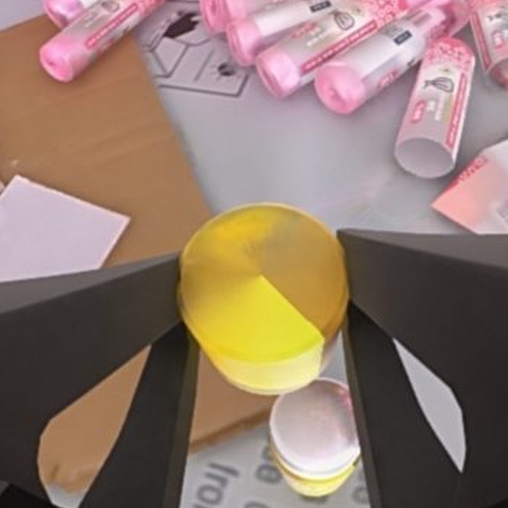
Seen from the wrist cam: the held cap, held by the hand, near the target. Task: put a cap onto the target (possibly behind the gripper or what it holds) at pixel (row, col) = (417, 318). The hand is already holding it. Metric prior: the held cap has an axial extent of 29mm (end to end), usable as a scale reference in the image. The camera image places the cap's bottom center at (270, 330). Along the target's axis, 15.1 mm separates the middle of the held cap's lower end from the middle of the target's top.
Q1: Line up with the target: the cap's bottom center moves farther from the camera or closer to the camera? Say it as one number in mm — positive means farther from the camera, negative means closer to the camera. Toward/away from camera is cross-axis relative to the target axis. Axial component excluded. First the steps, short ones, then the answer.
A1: Bottom at (270, 330), target at (318, 417)
Gap along the axis ≈ 15.1 mm
Pushed straight on, it lands at (275, 354)
Its miss has a component of 67.0 px farther from the camera
Scale that way ≈ 4.36 px/mm
Offset = 67.0 / 4.36 = 15.4 mm
=> -15.4
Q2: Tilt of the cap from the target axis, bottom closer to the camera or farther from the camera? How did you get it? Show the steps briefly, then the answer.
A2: Bottom at (270, 330)
20 mm back along its center line: (265, 296)
If it were straight, that would be at (261, 286)
The difference has a component of 9.8 px closer to the camera
At about 5.52 px/mm, that's 9.8 / 5.52 = 1.8 mm
Its tail end leans asin(1.8 / 20) = 5° that way, so its bottom points farther from the camera
=> farther
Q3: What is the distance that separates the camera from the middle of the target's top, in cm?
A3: 11.4 cm
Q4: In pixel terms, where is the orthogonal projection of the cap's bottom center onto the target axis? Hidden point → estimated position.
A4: (319, 401)
